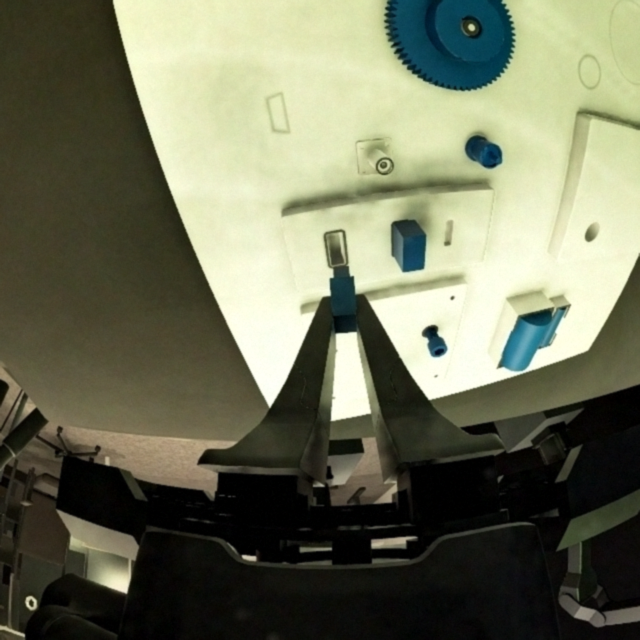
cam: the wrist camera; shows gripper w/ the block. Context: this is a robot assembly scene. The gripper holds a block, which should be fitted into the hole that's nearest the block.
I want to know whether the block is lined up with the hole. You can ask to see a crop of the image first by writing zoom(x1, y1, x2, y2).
zoom(240, 190, 420, 370)
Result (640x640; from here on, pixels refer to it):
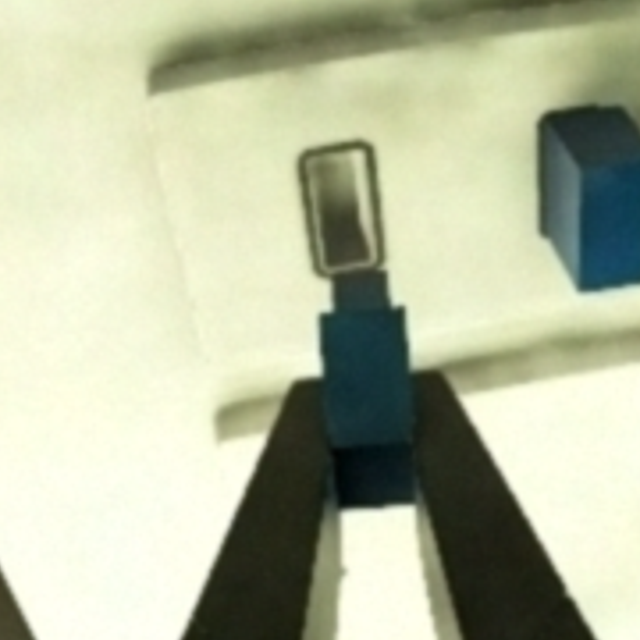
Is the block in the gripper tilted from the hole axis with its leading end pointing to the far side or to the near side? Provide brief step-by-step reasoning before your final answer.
Leading end at (366, 332)
20 mm back along its center line: (373, 441)
If it were straight, that would be at (397, 441)
The difference has a component of 5.3 px to the near side
At about 6.41 px/mm, that's 5.3 / 6.41 = 0.8 mm
Its back end leans asin(0.8 / 20) = 2° that way, so its leading end points to the far side
=> Far side
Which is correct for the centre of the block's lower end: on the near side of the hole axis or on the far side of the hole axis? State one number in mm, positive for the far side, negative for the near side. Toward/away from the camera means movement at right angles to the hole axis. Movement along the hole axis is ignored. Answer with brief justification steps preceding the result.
Leading end at (366, 332), hole at (343, 212)
Gap along the axis ≈ 31.7 mm
Pushed straight in, it lands at (326, 200)
Its miss has a component of 15.7 px to the near side
Scale that way ≈ 5.72 px/mm
Offset = 15.7 / 5.72 = 2.7 mm
=> -2.7
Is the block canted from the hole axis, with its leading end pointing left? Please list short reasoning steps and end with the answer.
Leading end at (366, 332)
20 mm back along its center line: (373, 441)
If it were straight, that would be at (397, 441)
The difference has a component of 23.6 px left
At about 8.99 px/mm, that's 23.6 / 8.99 = 2.6 mm
Its back end leans asin(2.6 / 20) = 7° that way, so its leading end points right
=> No
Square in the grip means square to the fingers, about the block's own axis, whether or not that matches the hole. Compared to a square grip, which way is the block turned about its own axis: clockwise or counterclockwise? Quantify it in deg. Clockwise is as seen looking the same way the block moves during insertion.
Counterclockwise, 1°
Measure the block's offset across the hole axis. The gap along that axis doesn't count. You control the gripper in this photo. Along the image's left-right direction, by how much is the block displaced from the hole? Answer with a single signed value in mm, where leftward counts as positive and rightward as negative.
+1.8 mm
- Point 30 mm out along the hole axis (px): (381, 335)
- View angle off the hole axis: 33°
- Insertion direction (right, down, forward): [-0.12, -0.69, 0.71]
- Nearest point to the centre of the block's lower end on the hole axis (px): (384, 344)
